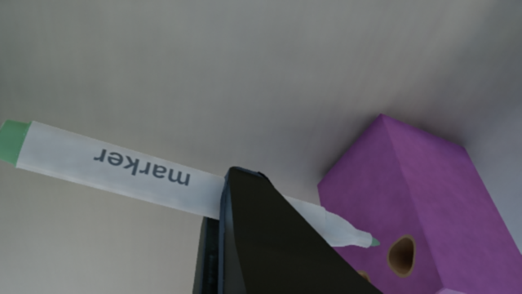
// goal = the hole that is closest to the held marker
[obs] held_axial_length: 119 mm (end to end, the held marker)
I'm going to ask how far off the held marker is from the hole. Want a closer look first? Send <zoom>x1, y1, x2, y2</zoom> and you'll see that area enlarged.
<zoom>310, 94, 510, 294</zoom>
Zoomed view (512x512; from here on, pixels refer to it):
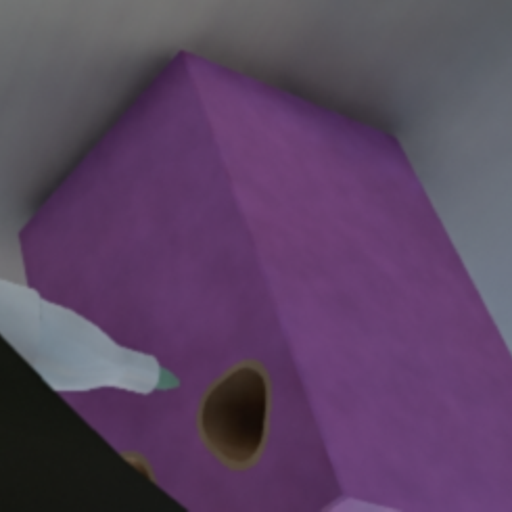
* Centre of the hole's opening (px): (235, 414)
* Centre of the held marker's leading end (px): (177, 383)
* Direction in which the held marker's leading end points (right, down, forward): [0.89, 0.30, 0.35]
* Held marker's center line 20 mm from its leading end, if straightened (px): (52, 347)
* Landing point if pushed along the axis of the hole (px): (256, 405)
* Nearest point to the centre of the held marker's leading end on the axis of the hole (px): (157, 392)
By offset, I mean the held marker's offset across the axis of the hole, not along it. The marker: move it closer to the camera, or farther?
Farther
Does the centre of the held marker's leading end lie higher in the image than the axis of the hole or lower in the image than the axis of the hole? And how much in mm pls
Higher, 2 mm
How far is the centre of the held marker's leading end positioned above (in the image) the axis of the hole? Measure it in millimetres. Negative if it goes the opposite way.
2
